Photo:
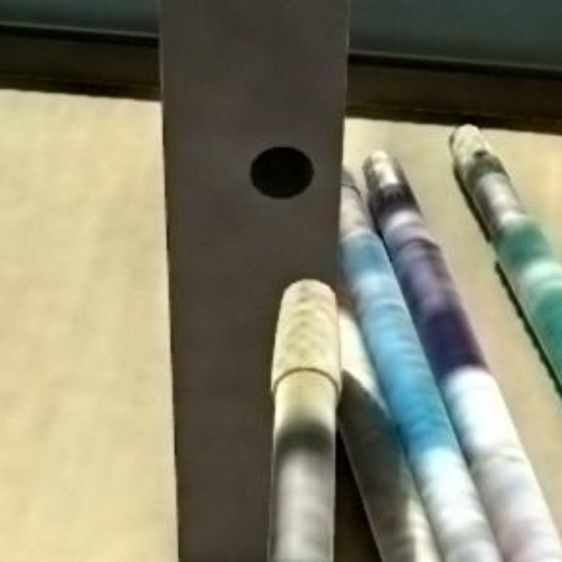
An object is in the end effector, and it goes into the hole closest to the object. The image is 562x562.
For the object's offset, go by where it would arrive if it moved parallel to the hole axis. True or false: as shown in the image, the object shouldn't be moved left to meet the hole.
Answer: False
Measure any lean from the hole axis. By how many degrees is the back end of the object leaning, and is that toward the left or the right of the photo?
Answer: 4.7°, toward the left.
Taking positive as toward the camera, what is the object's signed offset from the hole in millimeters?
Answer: +7.4 mm
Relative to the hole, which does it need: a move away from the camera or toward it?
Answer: away
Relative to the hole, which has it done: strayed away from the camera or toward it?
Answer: toward
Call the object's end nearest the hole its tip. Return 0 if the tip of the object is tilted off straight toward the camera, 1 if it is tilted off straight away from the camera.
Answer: 1
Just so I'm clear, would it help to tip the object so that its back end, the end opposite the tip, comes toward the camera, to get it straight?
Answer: No
